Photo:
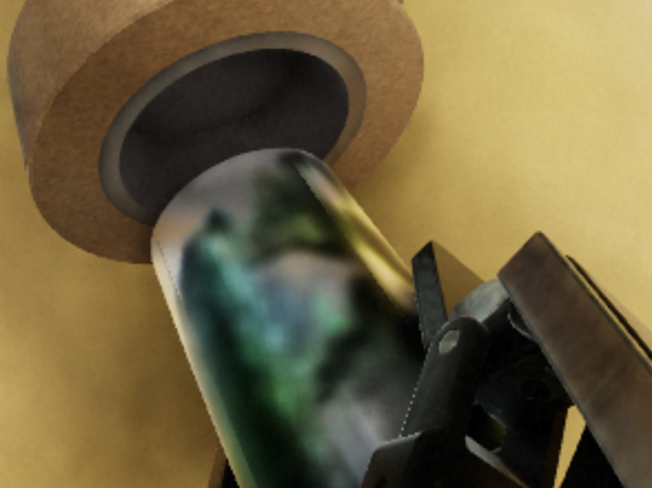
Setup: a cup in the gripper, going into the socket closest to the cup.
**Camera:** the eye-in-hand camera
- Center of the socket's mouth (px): [237, 142]
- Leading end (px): [239, 211]
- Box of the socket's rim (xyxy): [118, 48, 348, 218]
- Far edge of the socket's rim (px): [262, 202]
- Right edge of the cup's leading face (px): [321, 168]
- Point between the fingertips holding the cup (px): [350, 351]
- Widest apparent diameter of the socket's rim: 244 px
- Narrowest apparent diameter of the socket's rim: 149 px
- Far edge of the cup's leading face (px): [259, 253]
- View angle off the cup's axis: 56.8°
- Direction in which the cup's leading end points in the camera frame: [-0.47, -0.70, 0.54]
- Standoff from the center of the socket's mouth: 1.9 mm
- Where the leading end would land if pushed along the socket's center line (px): [236, 206]

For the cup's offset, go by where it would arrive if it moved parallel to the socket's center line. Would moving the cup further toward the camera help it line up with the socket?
Yes
